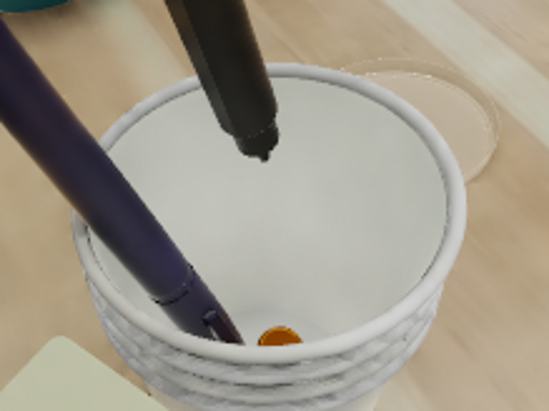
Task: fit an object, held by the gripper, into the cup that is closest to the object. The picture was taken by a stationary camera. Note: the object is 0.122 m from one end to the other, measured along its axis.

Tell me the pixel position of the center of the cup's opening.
(261, 189)
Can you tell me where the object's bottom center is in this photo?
(265, 159)
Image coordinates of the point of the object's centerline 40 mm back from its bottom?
(209, 13)
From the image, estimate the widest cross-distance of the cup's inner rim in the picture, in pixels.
364 px
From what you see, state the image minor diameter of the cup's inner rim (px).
272 px
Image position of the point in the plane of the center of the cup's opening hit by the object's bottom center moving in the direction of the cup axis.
(265, 175)
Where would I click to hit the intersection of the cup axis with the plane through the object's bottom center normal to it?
(261, 173)
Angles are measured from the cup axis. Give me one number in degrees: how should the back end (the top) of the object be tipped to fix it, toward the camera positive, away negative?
-10°
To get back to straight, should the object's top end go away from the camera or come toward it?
Away
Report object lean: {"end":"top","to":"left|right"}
{"end":"top","to":"left"}
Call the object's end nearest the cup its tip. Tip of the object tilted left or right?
Right
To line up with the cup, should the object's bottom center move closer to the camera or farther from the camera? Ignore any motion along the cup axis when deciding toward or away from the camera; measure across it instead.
closer
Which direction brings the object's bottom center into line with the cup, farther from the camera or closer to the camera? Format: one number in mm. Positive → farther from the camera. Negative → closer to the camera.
-3.7
